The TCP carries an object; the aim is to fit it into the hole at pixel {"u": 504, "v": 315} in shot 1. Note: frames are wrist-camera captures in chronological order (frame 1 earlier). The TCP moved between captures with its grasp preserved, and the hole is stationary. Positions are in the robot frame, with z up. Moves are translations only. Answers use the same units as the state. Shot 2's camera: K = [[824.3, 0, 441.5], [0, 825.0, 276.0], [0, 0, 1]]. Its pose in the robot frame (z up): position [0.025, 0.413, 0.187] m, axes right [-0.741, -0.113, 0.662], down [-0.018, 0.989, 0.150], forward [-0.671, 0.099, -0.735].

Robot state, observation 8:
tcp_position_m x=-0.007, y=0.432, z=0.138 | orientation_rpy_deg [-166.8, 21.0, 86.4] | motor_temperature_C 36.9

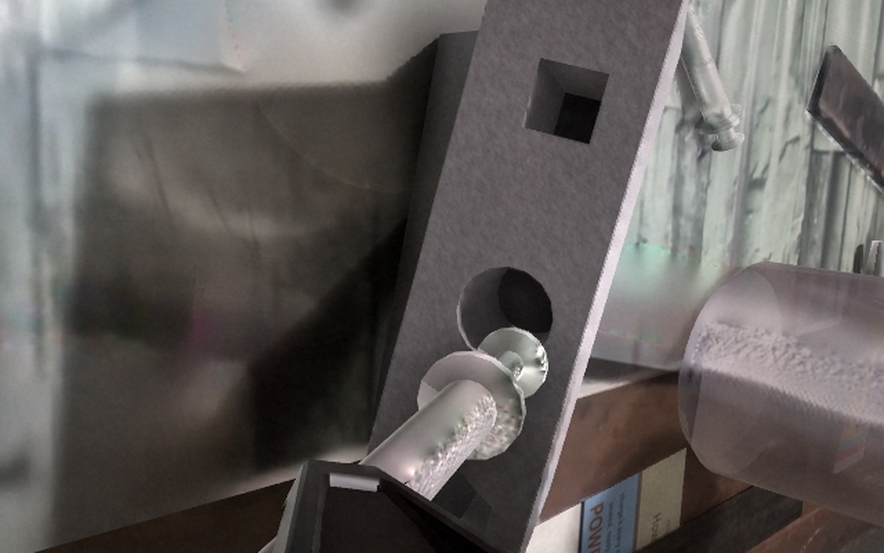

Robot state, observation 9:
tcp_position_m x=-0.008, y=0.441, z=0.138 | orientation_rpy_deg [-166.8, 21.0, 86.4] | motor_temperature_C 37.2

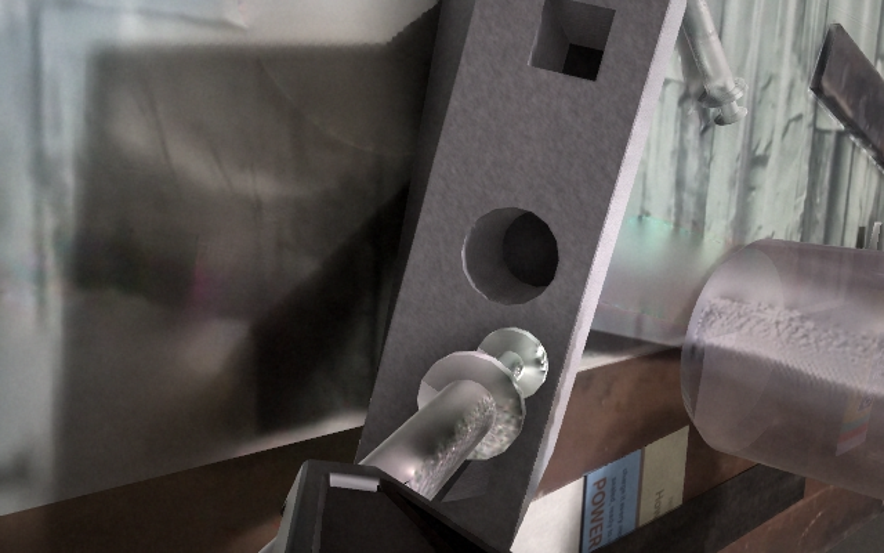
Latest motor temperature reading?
37.2 C
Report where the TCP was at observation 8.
x=-0.007, y=0.432, z=0.138
